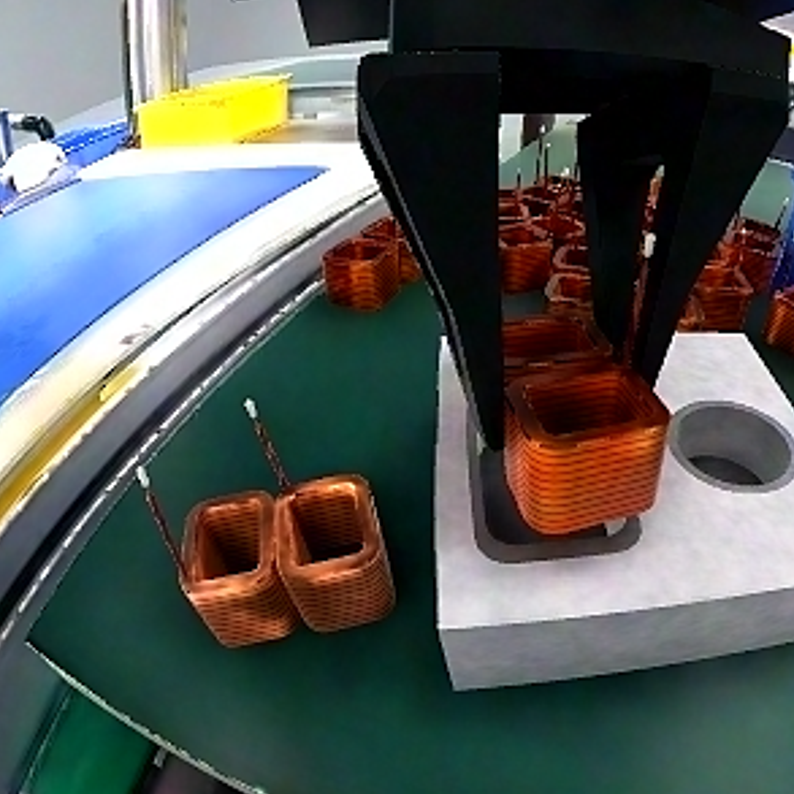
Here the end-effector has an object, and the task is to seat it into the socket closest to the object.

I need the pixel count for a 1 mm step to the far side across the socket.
2.8
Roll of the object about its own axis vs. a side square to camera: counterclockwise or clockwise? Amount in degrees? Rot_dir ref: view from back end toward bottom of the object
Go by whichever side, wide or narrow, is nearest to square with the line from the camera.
20° counterclockwise
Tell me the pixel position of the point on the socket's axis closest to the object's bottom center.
(544, 439)
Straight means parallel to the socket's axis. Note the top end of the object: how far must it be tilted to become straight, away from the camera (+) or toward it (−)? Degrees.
-4°
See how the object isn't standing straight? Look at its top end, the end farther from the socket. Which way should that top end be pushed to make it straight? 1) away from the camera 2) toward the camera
2
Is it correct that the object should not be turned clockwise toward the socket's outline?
No
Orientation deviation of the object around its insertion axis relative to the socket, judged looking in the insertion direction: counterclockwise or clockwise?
counterclockwise
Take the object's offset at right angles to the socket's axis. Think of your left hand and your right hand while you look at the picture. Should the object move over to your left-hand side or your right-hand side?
It should move over to the left-hand side.
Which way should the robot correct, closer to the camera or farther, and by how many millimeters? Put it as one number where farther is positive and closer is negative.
+3 mm
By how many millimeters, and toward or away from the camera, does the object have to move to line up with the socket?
3 mm away from the camera.
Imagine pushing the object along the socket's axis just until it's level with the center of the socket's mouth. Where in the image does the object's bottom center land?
(557, 462)
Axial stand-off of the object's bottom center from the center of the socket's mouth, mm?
4 mm
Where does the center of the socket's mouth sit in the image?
(543, 453)
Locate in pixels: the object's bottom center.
(558, 448)
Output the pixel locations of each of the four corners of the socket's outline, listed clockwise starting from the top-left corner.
(475, 388), (588, 384), (632, 535), (484, 547)
